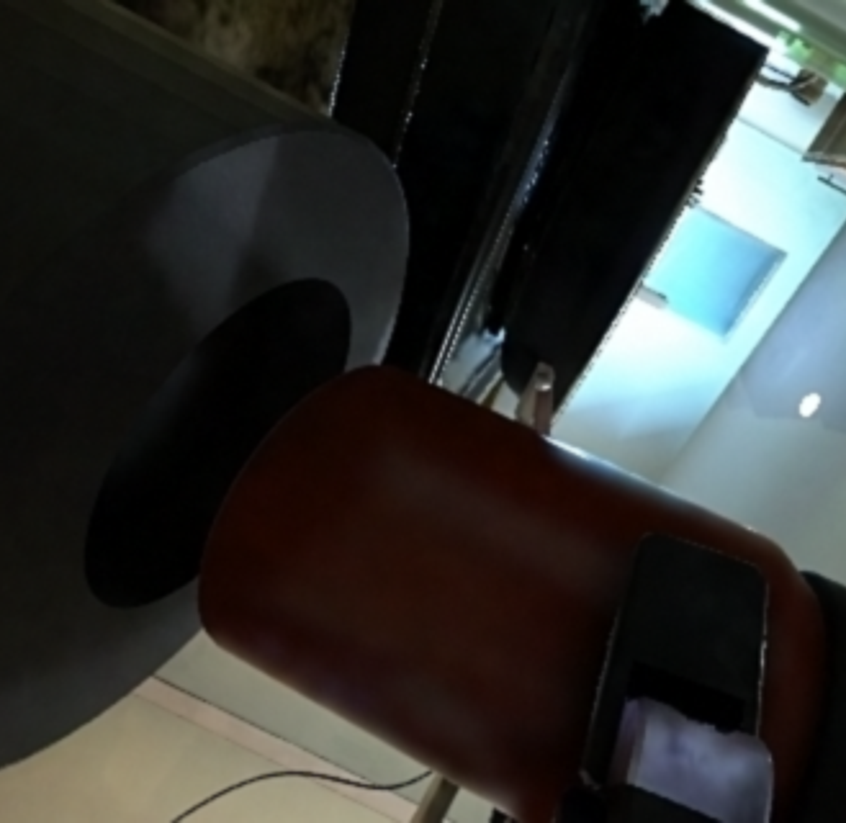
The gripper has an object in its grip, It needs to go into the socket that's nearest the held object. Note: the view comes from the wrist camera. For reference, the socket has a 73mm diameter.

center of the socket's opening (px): (250,439)
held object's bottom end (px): (319,496)
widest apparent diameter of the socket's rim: 392 px
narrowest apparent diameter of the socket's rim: 159 px
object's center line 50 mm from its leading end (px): (504,590)
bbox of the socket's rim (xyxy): [83, 278, 350, 607]
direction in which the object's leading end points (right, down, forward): [-0.90, -0.40, 0.15]
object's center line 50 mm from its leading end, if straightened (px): (504,589)
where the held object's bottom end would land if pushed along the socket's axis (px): (268,470)
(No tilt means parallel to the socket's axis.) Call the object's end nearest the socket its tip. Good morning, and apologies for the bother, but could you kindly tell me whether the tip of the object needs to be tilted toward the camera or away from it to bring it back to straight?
Toward
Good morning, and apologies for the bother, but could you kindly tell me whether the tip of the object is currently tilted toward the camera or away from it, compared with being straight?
Away
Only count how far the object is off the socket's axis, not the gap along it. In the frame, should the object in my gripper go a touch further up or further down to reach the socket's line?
up
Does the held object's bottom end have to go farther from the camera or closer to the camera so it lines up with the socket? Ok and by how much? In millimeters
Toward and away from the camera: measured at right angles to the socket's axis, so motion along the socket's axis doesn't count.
closer, 19.4 mm
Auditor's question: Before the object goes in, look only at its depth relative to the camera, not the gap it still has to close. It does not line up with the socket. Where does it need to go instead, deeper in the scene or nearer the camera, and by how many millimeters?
Nearer the camera, 19.4 mm
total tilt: 11°
